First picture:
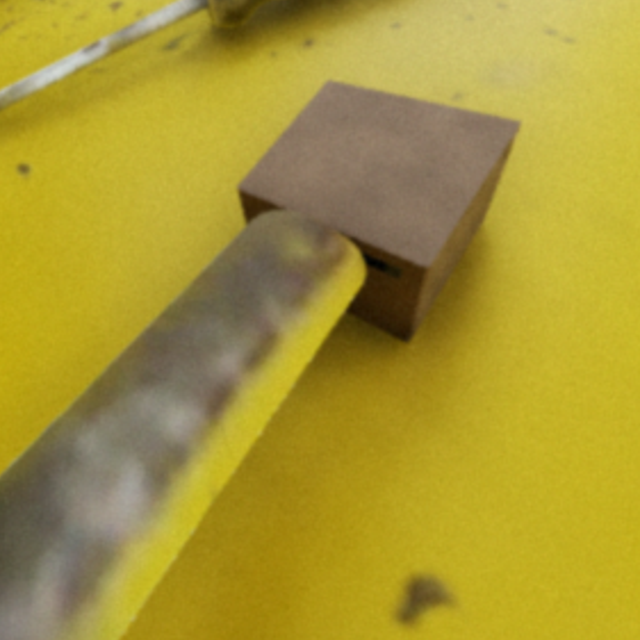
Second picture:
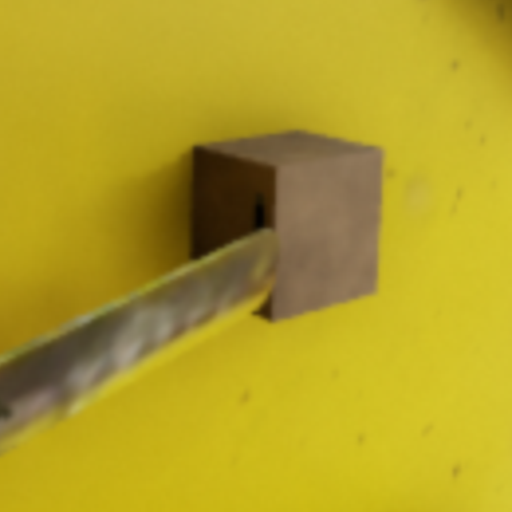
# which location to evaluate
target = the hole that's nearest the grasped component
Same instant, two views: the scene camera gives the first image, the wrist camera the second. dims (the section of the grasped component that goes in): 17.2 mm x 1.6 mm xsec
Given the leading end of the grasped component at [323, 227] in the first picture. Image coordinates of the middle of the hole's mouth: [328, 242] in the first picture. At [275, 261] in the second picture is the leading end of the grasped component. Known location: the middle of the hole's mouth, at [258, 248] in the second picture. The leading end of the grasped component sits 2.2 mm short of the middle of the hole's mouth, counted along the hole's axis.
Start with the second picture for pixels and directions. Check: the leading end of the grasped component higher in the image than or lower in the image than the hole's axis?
lower
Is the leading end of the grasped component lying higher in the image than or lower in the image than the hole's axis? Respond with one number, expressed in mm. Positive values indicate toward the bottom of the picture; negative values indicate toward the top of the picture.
+3.1
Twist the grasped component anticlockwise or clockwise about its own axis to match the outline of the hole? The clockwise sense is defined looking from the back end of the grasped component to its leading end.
anticlockwise
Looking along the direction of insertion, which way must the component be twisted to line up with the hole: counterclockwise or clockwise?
counterclockwise
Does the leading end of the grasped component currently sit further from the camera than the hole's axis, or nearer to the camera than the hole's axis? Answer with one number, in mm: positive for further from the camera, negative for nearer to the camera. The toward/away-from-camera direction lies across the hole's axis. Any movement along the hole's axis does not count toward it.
-6.4
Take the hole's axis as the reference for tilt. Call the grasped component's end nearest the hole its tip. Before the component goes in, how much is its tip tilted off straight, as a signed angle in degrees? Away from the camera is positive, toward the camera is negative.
+13°
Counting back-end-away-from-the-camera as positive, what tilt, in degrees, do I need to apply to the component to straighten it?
13 degrees
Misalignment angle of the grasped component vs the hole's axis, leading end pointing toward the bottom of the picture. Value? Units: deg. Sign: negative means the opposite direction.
-8
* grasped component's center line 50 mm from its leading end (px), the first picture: [75, 519]
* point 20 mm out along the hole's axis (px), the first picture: [258, 339]
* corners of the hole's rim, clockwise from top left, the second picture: [255, 203], [263, 205], [261, 293], [253, 290]
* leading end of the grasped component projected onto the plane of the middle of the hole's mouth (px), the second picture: [283, 259]
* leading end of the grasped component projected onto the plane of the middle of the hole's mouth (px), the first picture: [331, 217]
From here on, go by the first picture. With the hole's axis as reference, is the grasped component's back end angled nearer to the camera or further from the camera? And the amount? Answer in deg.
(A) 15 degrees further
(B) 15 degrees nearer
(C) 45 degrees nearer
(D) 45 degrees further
B
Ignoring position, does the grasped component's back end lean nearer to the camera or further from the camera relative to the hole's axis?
nearer
